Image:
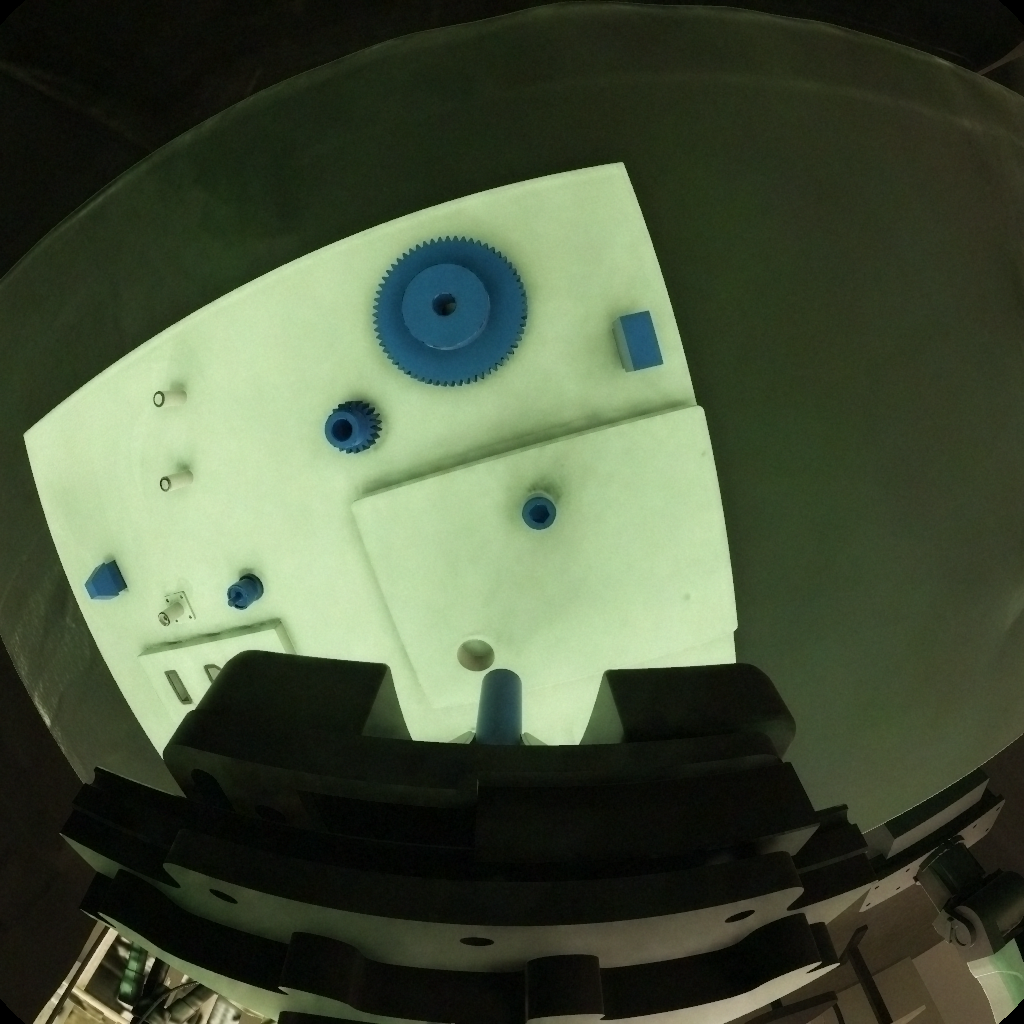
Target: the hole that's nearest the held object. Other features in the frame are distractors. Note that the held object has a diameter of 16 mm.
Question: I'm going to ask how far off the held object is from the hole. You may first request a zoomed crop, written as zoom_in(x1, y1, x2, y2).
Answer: zoom_in(380, 560, 580, 760)
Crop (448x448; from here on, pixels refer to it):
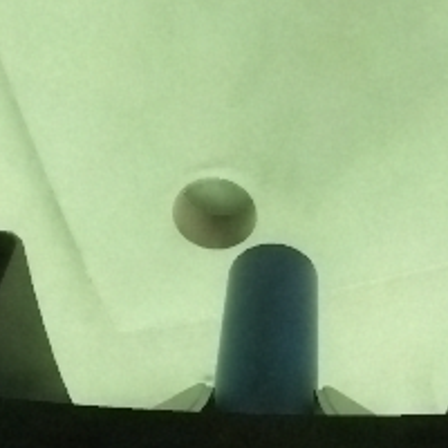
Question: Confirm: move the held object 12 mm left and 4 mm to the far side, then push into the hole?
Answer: Yes. It's already straight, so go ahead.
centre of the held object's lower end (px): (273, 279)
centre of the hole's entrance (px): (214, 214)
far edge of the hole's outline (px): (210, 249)
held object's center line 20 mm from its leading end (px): (268, 346)
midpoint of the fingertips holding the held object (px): (258, 407)
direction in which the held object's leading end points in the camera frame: [0.02, -0.22, 0.97]
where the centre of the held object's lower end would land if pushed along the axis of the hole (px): (277, 204)
